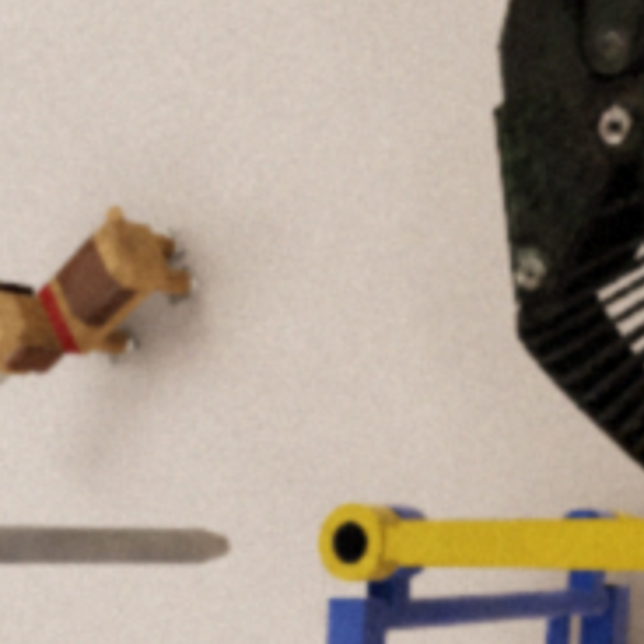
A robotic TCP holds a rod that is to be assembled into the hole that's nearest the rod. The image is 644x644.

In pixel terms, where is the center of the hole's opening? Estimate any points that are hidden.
(349, 542)
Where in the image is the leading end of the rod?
(223, 546)
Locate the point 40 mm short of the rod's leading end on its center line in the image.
(21, 545)
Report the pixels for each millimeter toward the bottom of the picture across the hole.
5.6
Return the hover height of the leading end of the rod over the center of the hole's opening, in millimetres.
24.7 mm
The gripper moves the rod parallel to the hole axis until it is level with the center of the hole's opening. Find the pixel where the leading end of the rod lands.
(308, 545)
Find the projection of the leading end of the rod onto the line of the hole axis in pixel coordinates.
(265, 543)
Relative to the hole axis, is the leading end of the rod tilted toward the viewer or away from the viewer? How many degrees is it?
toward, 14 degrees
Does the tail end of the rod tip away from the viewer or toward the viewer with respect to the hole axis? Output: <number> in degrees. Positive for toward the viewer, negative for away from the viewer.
-14
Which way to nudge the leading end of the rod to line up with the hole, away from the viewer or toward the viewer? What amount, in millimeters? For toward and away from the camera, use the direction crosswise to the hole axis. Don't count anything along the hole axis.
toward, 8.9 mm
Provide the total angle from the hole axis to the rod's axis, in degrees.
14 degrees
